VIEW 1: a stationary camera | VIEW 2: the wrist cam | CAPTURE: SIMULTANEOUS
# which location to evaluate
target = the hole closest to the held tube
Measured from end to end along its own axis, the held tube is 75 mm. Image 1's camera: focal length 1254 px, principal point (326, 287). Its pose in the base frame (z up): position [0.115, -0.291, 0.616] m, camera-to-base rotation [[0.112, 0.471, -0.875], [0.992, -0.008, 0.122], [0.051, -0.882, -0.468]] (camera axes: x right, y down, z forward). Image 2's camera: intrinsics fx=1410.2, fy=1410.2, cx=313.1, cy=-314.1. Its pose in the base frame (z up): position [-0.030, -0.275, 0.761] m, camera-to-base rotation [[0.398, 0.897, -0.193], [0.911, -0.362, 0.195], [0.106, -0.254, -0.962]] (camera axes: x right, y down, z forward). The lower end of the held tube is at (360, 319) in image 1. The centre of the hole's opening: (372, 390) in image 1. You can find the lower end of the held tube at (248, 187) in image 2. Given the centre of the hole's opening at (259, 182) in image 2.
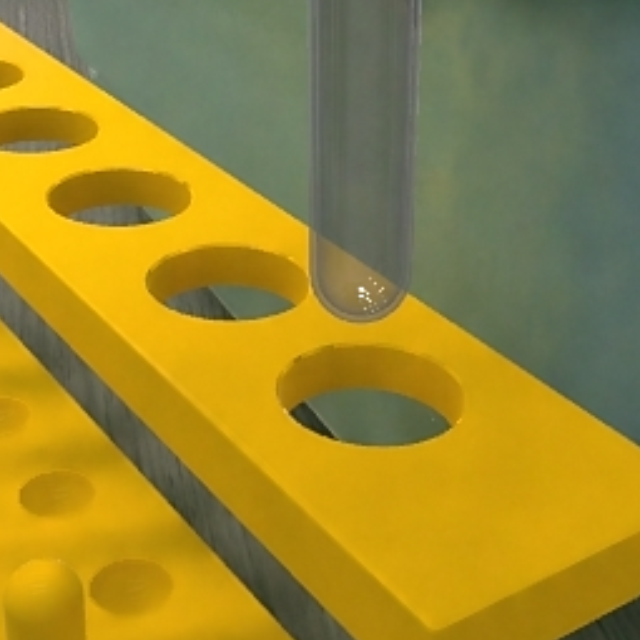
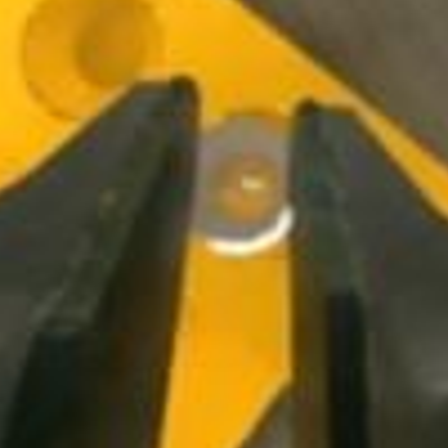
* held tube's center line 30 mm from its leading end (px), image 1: (363, 55)
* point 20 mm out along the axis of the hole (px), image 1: (384, 235)
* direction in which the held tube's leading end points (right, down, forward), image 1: [0.00, 0.93, 0.37]
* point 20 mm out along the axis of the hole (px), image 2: (269, 195)
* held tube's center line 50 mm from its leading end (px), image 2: (242, 185)
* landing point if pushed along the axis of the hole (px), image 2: (245, 182)
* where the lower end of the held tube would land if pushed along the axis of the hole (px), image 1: (355, 386)
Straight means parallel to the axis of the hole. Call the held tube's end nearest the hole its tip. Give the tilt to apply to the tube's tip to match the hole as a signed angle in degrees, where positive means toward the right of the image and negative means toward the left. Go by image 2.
-4°
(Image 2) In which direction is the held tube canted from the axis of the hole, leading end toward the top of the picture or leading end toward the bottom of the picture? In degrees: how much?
down, 5°
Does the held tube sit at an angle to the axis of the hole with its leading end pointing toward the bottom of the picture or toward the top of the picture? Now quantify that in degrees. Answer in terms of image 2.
down, 5°
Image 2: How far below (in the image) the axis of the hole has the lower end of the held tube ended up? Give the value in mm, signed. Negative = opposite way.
-0.1
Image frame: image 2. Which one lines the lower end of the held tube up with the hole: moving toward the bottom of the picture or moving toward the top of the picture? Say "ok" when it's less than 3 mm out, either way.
ok
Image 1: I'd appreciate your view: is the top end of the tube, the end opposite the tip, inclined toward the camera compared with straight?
No
